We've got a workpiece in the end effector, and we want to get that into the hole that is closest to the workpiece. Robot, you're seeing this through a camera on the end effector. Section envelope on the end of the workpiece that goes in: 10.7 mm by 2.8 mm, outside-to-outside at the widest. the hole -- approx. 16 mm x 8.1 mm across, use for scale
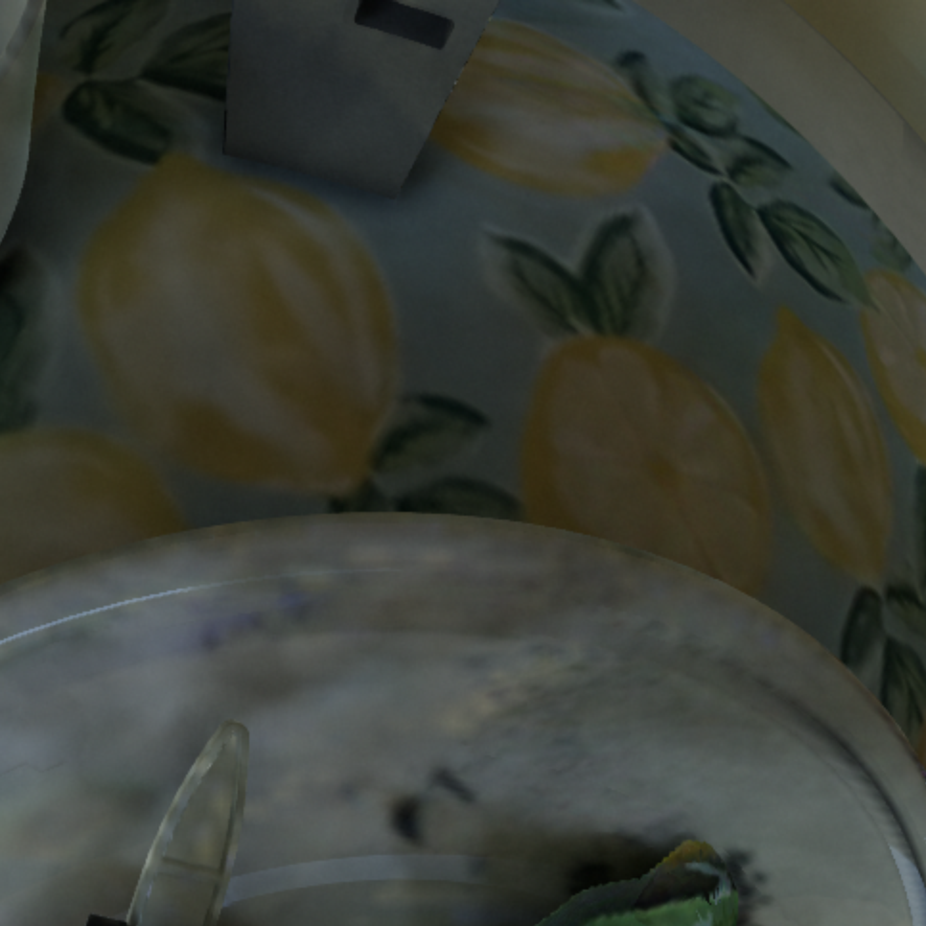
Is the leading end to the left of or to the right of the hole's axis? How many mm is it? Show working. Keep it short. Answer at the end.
Leading end at (237, 721), hole at (403, 21)
Gap along the axis ≈ 120.7 mm
Pushed straight in, it lands at (428, 42)
Its miss has a component of 30.5 px right
Scale that way ≈ 5.98 px/mm
Offset = 30.5 / 5.98 = 5.1 mm
Final answer: 5.1 mm right
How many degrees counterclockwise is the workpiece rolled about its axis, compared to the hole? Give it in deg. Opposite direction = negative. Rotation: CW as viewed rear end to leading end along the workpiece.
-10
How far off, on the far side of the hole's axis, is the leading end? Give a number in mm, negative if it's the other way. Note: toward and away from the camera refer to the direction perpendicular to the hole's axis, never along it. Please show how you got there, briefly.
Leading end at (237, 721), hole at (403, 21)
Gap along the axis ≈ 120.7 mm
Pushed straight in, it lands at (428, 42)
Its miss has a component of 13.5 px to the far side
Scale that way ≈ 3.85 px/mm
Offset = 13.5 / 3.85 = 3.5 mm
Final answer: 3.5
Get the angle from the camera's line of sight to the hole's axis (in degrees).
39
